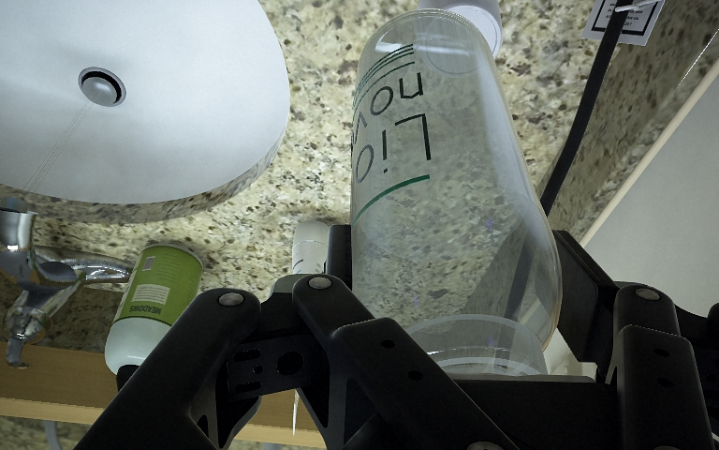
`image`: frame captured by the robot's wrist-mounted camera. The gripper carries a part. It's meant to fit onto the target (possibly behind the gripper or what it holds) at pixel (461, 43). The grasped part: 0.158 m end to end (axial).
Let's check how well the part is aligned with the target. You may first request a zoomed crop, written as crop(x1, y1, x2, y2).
crop(250, 0, 620, 370)
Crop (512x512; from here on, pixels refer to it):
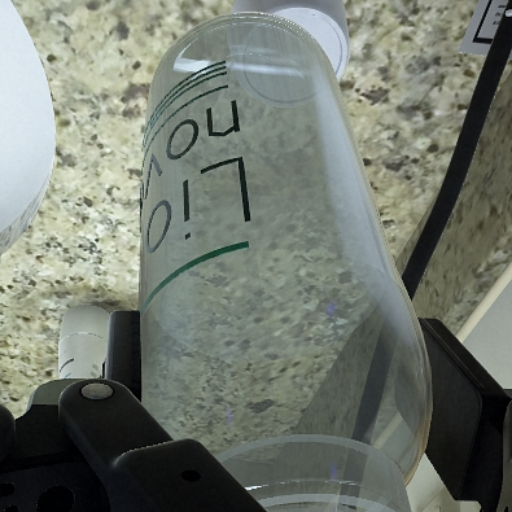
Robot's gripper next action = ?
Move the part 17 mm right and 6 mm toward the camera. Then push it straight on.
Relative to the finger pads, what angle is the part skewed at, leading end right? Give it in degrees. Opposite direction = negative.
0
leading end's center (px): [240, 95]
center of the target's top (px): [292, 60]
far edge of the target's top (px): [298, 108]
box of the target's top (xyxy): [237, 6, 349, 108]
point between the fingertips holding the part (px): [266, 344]
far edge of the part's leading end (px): [253, 166]
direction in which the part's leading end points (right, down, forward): [0.00, -0.74, 0.67]
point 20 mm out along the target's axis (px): [300, 96]
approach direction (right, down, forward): [0.02, -0.73, 0.68]
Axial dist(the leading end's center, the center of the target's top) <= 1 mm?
no
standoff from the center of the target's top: 4 mm
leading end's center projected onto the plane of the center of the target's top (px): [239, 89]
